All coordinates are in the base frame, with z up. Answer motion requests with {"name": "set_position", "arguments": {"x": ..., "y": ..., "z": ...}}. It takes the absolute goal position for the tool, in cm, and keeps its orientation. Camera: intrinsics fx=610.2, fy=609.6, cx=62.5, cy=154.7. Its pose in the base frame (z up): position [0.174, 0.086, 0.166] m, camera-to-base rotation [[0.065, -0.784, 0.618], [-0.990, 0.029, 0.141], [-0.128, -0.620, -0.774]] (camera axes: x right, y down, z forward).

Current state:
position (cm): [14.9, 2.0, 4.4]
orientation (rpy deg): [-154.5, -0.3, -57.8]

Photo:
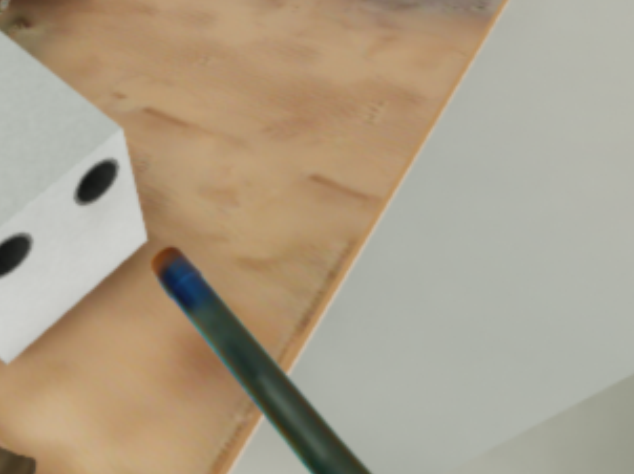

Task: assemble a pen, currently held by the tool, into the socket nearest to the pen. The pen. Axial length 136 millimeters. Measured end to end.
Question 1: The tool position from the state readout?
[14.9, 2.0, 4.4]
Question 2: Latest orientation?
[-154.5, -0.3, -57.8]
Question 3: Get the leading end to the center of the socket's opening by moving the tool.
{"name": "set_position", "arguments": {"x": 16.5, "y": 3.5, "z": 5.1}}
